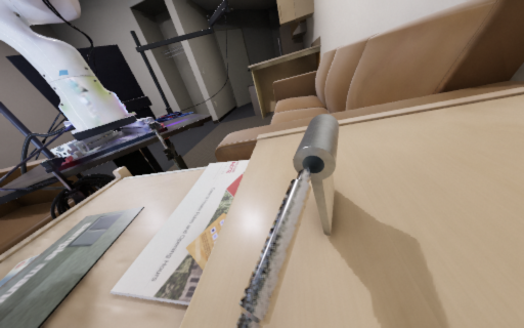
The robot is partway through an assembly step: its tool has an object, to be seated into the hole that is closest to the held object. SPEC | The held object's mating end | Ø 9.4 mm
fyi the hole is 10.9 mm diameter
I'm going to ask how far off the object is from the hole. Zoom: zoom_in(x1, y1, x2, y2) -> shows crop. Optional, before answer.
zoom_in(260, 120, 370, 230)
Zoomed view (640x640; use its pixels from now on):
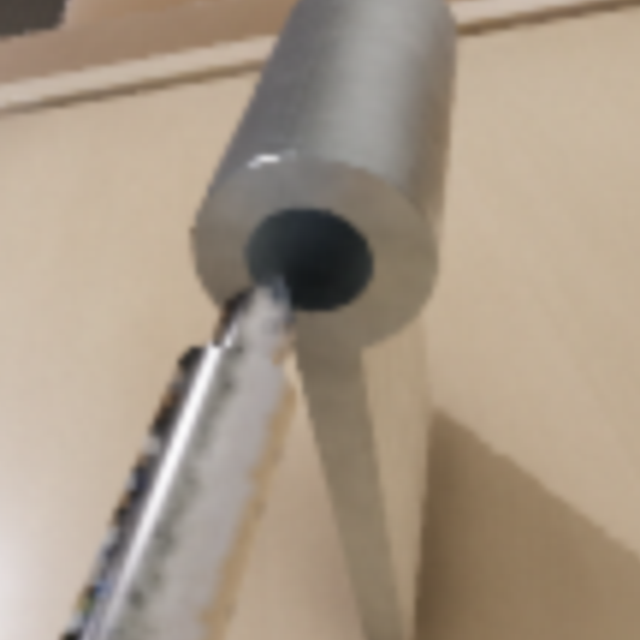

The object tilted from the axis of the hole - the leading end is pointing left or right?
Right

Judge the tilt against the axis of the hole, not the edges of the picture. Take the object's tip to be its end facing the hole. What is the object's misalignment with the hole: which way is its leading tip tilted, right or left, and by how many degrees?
Right, 2 degrees

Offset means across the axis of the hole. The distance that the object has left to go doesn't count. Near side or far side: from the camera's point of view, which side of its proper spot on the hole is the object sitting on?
Near side

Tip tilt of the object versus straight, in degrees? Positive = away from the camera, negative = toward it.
-10°

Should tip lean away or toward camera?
away
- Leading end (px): (275, 277)
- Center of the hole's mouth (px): (307, 261)
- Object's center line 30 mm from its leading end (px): (156, 601)
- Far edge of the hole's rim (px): (293, 308)
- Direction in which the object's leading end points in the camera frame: [0.43, -0.68, 0.60]
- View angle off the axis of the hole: 35°
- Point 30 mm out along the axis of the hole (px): (234, 526)
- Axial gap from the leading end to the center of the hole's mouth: 4.9 mm
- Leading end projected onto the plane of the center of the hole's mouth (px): (285, 245)
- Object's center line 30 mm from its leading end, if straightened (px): (184, 565)
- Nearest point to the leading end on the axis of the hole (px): (298, 294)
